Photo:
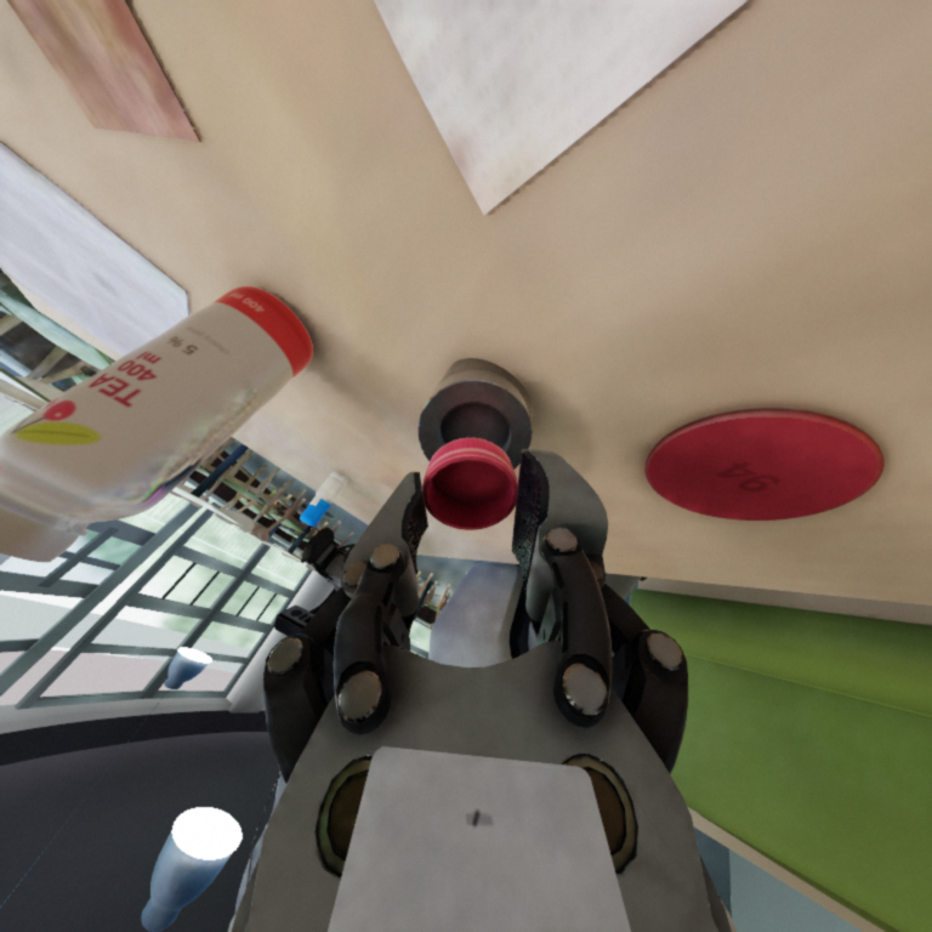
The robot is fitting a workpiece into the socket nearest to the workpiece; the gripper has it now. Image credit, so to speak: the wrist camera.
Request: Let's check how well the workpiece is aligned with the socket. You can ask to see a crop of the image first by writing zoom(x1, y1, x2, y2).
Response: zoom(400, 350, 570, 520)
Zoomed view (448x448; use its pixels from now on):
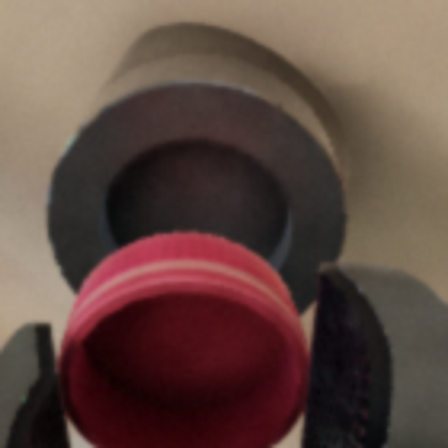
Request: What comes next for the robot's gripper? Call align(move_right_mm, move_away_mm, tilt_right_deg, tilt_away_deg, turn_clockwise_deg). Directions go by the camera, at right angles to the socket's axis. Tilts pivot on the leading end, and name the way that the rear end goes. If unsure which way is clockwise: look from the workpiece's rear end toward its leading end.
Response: align(0.5, -0.9, -4, -2, 0)
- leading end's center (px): [183, 324]
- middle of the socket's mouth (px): [194, 230]
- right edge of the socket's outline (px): [290, 239]
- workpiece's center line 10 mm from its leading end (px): [183, 358]
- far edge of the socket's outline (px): [187, 311]
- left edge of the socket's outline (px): [99, 221]
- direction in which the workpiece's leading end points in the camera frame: [0.00, -0.56, 0.83]
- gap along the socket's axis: 37 mm
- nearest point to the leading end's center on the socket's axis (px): [186, 320]
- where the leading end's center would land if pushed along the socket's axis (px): [192, 233]
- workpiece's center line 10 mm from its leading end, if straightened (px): [180, 356]
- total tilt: 4.5 degrees
